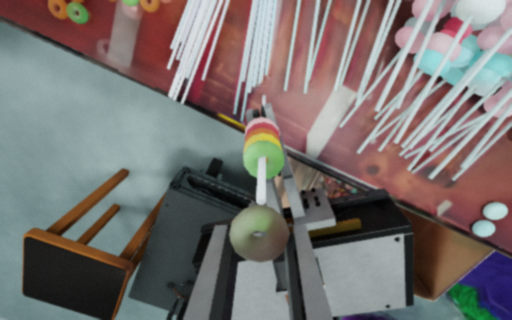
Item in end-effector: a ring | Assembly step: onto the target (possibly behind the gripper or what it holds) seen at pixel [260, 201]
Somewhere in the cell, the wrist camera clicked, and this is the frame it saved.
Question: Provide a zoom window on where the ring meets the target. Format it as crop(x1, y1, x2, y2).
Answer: crop(220, 150, 320, 250)
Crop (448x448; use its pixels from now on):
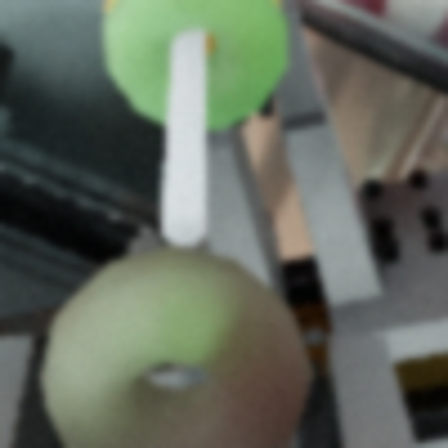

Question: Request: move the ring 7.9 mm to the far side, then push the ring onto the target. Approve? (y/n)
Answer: No. That move goes the wrong way. Swing the ring's tail end 4° to the far side, pivoting on its leading end. Move the ring 7.9 mm to the near side. Then guide it straight on.

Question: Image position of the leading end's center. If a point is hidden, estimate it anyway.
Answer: [177, 340]

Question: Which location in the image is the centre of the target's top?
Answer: [182, 231]

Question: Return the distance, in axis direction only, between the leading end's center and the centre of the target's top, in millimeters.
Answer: 2.3 mm

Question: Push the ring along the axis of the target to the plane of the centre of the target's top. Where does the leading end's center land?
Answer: [179, 319]

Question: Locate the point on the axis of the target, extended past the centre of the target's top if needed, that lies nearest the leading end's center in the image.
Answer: [181, 250]
